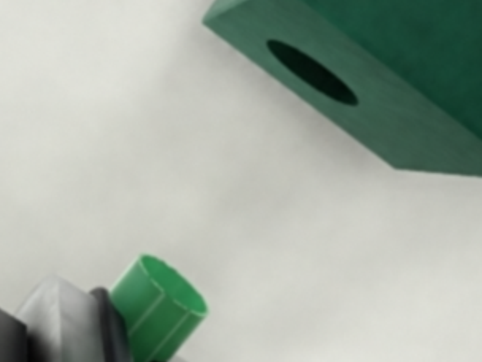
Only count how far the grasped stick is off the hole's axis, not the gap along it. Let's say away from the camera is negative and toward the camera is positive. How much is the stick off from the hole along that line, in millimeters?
+2.4 mm
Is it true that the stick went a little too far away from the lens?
No
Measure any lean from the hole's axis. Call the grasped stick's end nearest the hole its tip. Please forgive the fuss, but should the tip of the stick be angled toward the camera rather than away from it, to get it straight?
No
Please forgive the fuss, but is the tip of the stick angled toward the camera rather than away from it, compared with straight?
Yes
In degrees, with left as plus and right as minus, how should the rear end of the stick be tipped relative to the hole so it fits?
-6.0°
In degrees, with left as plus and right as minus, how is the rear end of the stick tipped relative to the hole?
+6.0°
